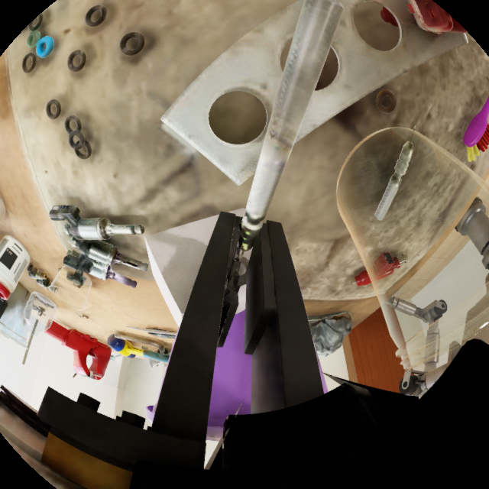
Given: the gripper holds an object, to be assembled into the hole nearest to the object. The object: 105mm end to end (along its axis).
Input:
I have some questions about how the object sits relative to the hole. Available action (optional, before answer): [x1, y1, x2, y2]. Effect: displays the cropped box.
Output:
[190, 200, 290, 300]
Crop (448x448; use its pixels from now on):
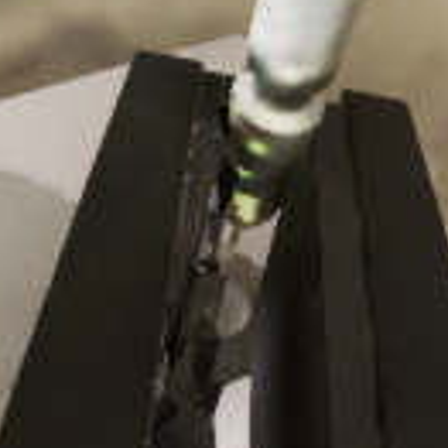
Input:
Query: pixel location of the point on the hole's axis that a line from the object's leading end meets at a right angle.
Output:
(217, 294)
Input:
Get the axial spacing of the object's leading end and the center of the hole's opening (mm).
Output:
2.2
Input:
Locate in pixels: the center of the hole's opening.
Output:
(214, 306)
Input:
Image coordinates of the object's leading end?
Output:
(224, 263)
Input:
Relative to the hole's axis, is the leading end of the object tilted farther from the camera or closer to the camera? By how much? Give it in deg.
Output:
14° farther
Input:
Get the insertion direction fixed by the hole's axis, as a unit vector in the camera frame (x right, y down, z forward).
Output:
[-0.19, 0.68, 0.71]
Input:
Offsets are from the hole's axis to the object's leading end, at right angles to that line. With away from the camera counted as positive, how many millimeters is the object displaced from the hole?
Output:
4.6 mm
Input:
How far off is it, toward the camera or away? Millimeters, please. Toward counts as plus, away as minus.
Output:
-4.6 mm
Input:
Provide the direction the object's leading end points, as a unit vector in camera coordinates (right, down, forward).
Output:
[-0.16, 0.49, 0.85]
